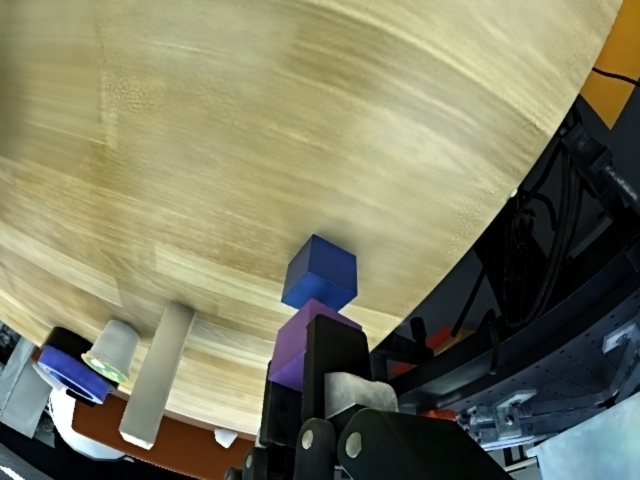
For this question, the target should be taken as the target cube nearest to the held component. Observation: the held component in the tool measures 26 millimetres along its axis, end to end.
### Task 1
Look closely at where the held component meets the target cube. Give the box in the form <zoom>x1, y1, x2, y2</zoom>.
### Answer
<zoom>250, 210, 420, 380</zoom>
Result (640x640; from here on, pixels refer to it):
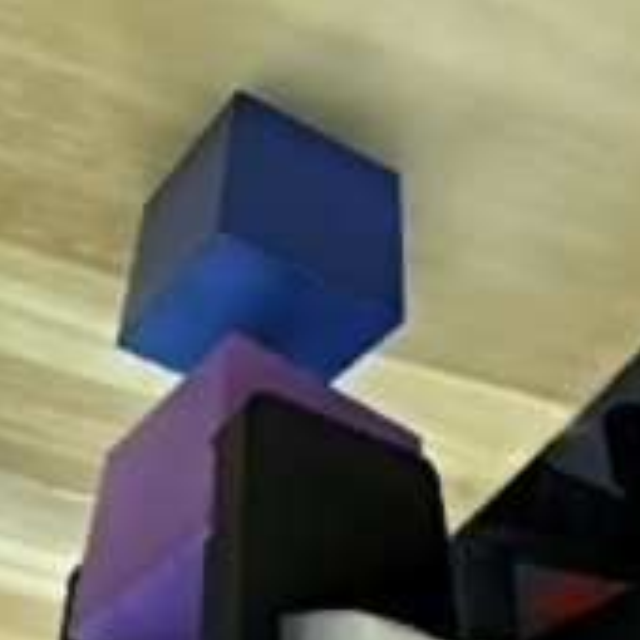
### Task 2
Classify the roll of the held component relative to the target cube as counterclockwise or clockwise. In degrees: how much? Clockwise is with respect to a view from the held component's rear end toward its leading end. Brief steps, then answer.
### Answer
Across its leading end, its midline runs from (164, 394) to (350, 492)
Matched to the target cube, that would run from (161, 397) to (354, 489)
So it's rolled about 3° clockwise
=> 3° clockwise
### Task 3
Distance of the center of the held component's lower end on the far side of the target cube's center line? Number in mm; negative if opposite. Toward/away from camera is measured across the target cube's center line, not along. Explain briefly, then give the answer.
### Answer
Leading end at (261, 446), target cube at (256, 337)
Gap along the axis ≈ 15.0 mm
Pushed straight on, it lands at (269, 341)
Its miss has a component of 3.5 px away from the camera
Scale that way ≈ 5.21 px/mm
Offset = 3.5 / 5.21 = 0.7 mm
=> 0.7
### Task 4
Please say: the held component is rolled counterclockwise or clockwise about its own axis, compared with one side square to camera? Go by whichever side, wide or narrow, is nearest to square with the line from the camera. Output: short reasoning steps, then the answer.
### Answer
Across its leading end, its midline runs from (164, 394) to (350, 492)
Square to the camera, that would run from (146, 435) to (375, 454)
So it's rolled about 33° clockwise
=> clockwise
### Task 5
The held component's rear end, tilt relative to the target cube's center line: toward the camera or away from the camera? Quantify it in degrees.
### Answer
8° toward
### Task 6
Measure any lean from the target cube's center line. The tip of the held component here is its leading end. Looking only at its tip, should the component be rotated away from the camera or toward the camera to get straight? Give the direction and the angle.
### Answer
Toward the camera, 8°
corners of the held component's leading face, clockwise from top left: (104, 452), (233, 327), (424, 434), (284, 542)
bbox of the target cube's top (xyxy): [111, 231, 409, 423]
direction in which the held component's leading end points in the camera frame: [0.06, -0.52, 0.85]
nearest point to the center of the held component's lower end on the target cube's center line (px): (246, 441)
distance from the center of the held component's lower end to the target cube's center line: 1.7 mm
